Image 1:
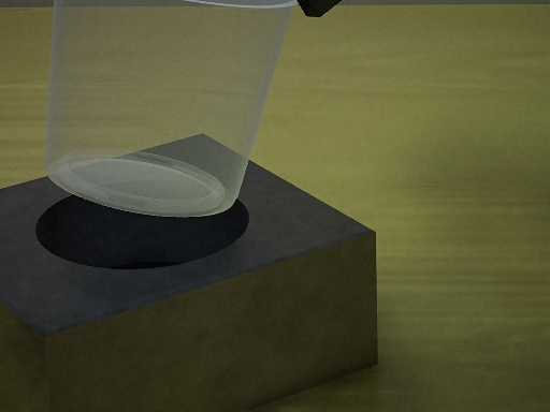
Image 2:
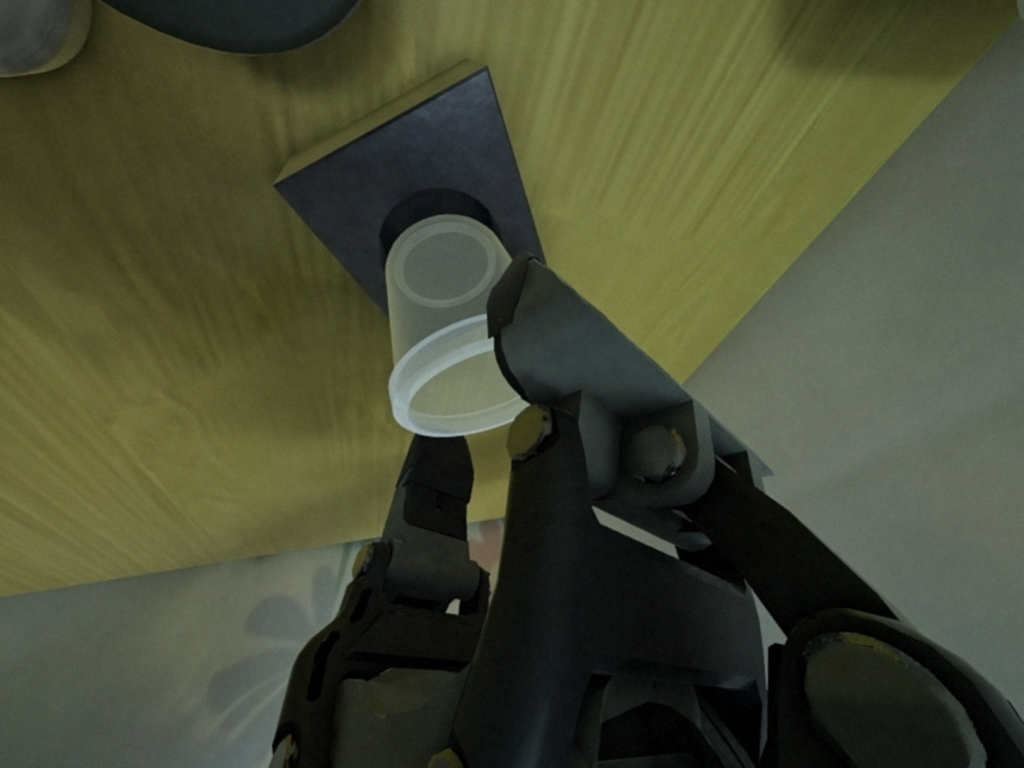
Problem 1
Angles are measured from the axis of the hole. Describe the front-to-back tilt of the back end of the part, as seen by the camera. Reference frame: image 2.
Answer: Leaning away from the camera
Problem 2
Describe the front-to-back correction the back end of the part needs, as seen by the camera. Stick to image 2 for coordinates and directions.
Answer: Leaning toward the camera
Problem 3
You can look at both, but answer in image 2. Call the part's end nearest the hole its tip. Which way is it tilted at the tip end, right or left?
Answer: left
